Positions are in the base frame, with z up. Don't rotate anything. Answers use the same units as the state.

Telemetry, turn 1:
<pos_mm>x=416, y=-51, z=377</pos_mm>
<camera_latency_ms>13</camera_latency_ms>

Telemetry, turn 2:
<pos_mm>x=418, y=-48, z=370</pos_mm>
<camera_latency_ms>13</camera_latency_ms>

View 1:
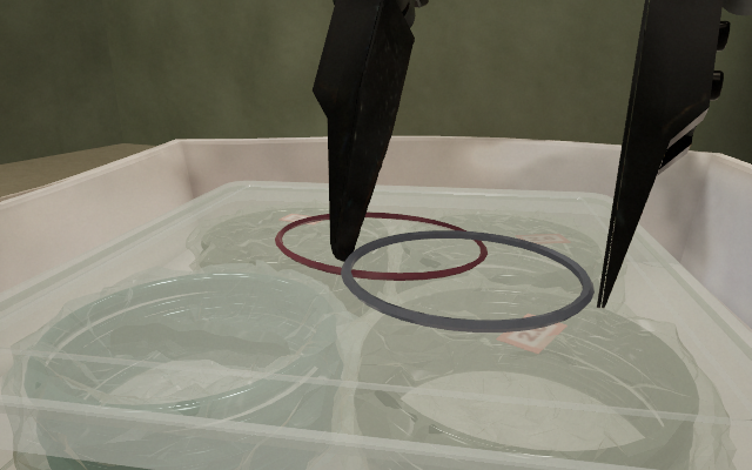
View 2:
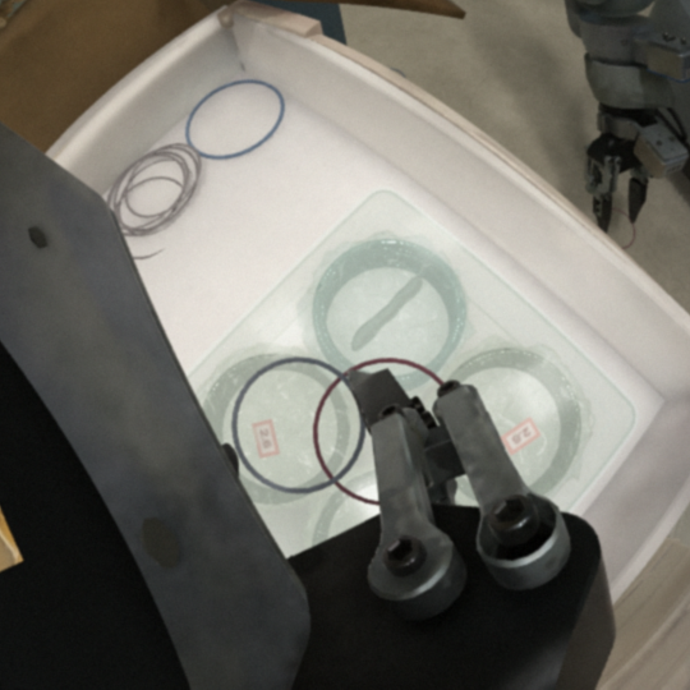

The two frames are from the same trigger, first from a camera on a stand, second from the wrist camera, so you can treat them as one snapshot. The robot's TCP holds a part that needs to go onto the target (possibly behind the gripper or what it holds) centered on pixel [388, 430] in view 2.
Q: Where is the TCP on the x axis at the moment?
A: 418 mm
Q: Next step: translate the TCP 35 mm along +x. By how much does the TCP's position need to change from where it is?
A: x=35, y=0, z=0
